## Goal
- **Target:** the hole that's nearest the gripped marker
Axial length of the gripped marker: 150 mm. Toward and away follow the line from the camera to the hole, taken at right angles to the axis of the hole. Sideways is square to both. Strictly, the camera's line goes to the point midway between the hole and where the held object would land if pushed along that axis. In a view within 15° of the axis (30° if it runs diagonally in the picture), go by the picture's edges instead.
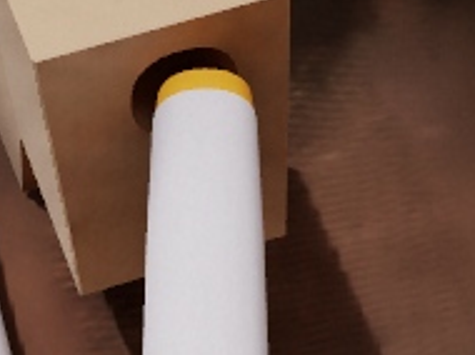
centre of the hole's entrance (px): (184, 92)
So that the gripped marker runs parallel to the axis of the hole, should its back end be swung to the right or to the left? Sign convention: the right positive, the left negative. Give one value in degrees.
17
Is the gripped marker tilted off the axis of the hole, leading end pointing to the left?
no
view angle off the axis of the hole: 42°
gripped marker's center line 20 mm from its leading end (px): (204, 196)
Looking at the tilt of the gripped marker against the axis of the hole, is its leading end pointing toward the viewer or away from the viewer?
away
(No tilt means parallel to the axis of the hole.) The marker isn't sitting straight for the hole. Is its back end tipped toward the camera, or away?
Toward
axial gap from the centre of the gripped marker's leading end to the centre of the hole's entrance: 3 mm
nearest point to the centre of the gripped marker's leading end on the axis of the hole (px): (190, 105)
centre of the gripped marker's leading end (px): (204, 101)
